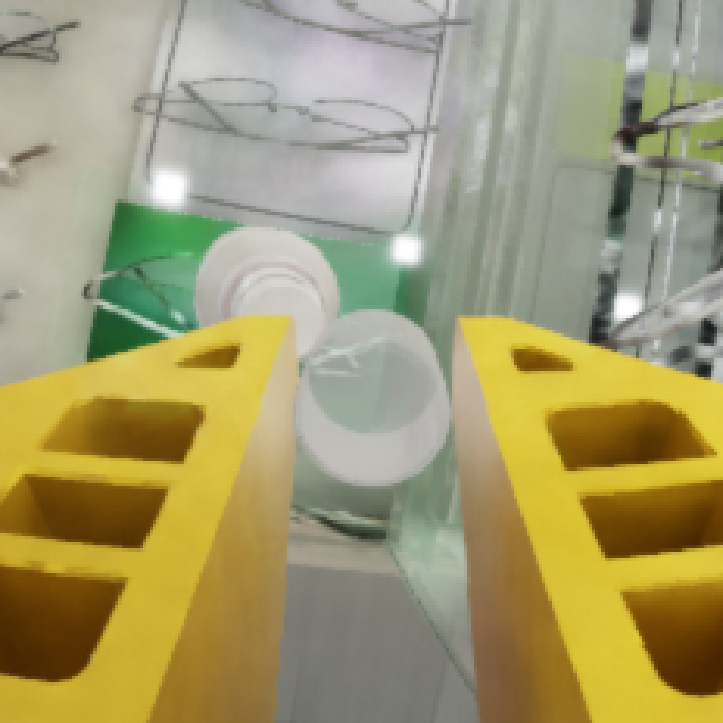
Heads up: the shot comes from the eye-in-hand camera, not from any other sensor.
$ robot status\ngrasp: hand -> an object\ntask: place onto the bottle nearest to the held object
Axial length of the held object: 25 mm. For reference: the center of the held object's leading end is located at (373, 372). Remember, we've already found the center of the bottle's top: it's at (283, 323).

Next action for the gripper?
Swing the object's tail end 9° right, pivoting on its leading end. Shift the object 9.6 mm left and 3.7 mm up in the image. Then guide it straight on.
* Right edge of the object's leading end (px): (438, 372)
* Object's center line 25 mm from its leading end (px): (371, 416)
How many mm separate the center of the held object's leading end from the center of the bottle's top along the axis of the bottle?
Unclear from nearly end-on: roughly 13 to 28 mm. A look from the side would settle it.
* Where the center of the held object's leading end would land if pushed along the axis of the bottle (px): (346, 347)
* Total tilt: 9°
